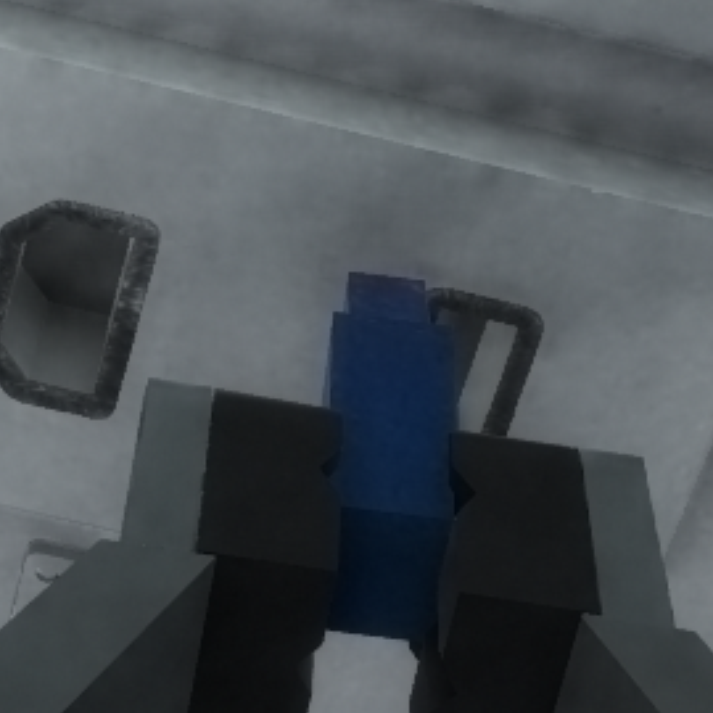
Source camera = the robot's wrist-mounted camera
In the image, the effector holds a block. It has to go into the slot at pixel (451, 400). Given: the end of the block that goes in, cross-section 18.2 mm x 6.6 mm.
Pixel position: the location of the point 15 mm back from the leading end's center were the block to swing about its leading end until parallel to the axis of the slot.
(370, 509)

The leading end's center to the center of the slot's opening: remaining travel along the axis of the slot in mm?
12.0 mm

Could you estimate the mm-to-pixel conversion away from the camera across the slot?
8.7

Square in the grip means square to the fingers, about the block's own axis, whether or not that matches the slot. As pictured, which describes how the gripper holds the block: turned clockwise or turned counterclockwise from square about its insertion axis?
It's held turned counterclockwise from square.

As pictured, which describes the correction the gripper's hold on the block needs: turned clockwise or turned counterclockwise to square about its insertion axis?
It needs to be turned clockwise.

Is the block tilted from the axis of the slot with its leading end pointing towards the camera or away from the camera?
away

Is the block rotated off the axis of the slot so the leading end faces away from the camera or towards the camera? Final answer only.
away

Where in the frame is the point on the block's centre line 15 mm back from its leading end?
(377, 478)

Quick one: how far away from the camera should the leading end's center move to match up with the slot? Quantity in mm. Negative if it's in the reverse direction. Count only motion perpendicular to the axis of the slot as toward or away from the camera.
13.4

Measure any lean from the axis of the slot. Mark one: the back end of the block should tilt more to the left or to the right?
left

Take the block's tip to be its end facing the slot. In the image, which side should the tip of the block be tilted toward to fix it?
Right

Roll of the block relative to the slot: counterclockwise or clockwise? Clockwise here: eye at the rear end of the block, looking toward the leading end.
counterclockwise

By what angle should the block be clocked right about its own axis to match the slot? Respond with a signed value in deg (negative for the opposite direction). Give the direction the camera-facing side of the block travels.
7

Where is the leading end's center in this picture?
(372, 373)

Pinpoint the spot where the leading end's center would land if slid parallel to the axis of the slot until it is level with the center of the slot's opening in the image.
(374, 281)

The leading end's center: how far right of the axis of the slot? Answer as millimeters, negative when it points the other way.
-6.9

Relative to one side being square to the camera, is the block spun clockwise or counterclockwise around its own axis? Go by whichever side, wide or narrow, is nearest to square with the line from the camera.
clockwise

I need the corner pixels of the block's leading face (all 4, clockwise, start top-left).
(347, 270), (425, 279), (397, 474), (321, 465)
